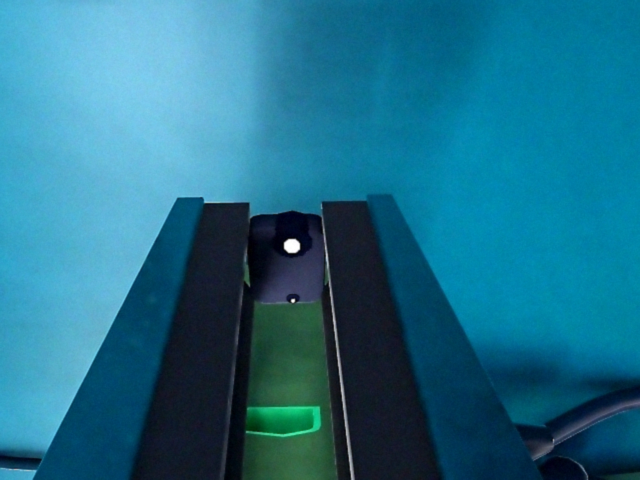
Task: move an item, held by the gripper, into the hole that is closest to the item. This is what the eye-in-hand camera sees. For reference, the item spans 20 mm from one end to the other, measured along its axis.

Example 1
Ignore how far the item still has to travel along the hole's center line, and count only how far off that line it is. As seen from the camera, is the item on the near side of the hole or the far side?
far
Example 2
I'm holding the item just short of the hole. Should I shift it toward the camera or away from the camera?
I should shift it toward the camera.
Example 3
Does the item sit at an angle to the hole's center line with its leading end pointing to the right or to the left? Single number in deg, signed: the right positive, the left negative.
+1
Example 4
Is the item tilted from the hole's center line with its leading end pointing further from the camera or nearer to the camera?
Further
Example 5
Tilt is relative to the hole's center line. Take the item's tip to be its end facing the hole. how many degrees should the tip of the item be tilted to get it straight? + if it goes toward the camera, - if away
+10°
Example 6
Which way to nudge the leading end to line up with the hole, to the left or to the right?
Left
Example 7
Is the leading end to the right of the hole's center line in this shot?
Yes
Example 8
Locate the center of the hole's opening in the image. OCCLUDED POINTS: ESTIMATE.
[277, 421]
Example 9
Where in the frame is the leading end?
[287, 297]
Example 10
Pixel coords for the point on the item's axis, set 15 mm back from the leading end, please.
[286, 238]
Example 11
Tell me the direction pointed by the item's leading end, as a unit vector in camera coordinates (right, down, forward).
[-0.02, 0.71, 0.70]
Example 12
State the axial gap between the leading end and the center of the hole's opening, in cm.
3.0 cm
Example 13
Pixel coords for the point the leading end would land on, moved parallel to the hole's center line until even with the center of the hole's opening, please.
[286, 414]
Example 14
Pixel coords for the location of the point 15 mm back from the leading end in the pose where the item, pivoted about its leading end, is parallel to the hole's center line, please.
[288, 227]
